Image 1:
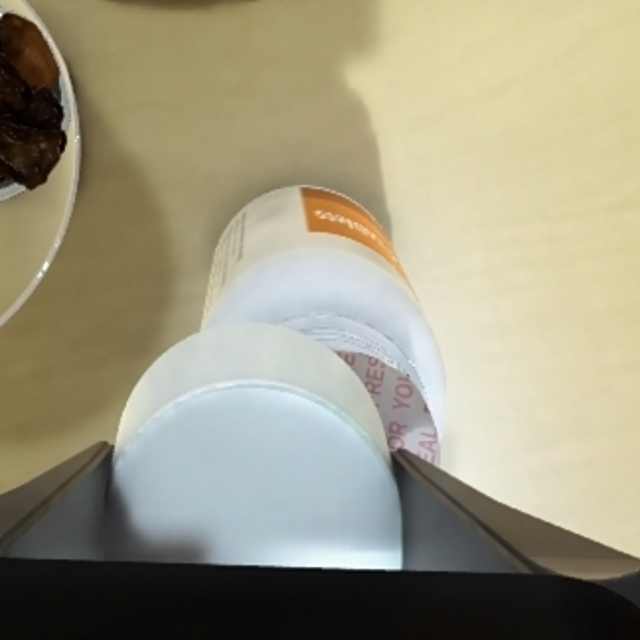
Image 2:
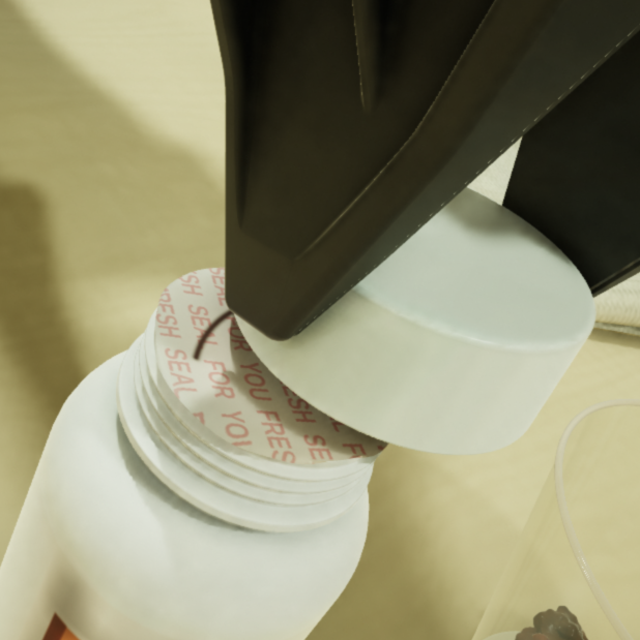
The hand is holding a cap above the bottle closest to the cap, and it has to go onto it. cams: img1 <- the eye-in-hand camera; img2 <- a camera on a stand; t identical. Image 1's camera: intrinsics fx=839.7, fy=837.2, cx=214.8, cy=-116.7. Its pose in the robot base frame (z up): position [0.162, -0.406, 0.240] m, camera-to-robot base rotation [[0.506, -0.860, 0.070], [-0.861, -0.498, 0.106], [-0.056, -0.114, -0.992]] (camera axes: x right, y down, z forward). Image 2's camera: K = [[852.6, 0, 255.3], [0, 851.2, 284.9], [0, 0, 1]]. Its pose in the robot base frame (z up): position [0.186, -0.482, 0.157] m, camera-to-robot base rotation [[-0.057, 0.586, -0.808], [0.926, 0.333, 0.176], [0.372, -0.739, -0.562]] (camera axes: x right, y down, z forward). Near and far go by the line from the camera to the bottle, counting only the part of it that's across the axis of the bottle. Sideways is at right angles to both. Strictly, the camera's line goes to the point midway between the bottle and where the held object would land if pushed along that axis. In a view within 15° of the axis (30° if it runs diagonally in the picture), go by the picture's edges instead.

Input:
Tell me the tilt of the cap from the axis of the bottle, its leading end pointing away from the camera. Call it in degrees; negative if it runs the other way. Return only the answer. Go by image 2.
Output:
-2
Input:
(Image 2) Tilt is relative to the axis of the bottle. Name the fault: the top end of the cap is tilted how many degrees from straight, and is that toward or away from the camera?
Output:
2 degrees away from the camera
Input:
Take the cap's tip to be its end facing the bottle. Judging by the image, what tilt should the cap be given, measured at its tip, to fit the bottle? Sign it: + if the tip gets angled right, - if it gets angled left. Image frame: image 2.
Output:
-5°
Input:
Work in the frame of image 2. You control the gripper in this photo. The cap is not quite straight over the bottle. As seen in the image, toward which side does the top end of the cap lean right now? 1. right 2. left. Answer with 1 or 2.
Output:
2
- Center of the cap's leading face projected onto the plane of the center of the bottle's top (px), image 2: (366, 364)
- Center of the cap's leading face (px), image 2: (384, 336)
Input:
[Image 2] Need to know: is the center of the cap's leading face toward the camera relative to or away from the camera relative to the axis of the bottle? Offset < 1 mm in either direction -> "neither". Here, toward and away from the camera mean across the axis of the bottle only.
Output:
Away
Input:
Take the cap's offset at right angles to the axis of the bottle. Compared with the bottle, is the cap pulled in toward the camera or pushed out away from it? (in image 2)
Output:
Pushed out
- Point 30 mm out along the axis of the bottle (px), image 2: (387, 176)
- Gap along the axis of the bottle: 5.5 mm
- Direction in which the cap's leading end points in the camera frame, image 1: [0.03, 0.02, 1.00]
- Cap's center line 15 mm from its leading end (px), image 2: (429, 247)
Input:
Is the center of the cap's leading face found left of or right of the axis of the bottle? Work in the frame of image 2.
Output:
Right
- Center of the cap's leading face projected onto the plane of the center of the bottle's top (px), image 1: (251, 439)
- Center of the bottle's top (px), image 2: (285, 356)
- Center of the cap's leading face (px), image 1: (251, 458)
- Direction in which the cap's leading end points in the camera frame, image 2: [-0.31, 0.80, 0.52]
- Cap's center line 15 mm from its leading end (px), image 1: (252, 526)
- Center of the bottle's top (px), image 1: (327, 457)
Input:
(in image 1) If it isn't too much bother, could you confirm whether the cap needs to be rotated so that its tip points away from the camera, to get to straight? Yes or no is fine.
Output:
Yes
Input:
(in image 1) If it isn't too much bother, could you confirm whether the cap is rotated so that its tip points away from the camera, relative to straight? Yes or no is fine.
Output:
No
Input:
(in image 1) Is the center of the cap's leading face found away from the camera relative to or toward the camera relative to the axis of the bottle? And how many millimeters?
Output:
Toward, 3.1 mm
